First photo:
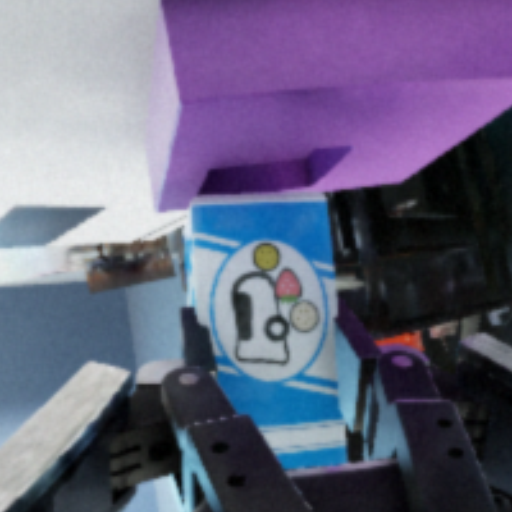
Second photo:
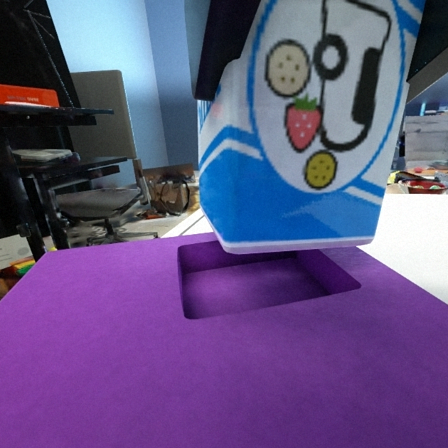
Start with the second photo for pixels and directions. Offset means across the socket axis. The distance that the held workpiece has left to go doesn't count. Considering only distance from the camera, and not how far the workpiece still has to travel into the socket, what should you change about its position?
Move it closer to the camera

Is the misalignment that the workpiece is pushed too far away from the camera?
Yes

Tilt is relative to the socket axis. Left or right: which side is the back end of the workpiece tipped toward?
Right

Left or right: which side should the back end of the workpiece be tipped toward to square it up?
Left

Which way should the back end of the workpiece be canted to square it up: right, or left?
It should be canted left.

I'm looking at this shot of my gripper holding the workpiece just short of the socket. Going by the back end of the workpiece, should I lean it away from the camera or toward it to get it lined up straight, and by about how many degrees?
Toward the camera, 2°

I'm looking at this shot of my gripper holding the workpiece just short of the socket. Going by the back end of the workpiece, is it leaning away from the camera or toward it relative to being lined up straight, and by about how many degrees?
Away from the camera, 2°

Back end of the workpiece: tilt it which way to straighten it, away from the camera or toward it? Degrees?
Toward the camera, 2°

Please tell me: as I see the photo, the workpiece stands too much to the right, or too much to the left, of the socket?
Too much to the right

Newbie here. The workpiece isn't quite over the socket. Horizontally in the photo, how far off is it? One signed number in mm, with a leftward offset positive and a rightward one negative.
-6 mm
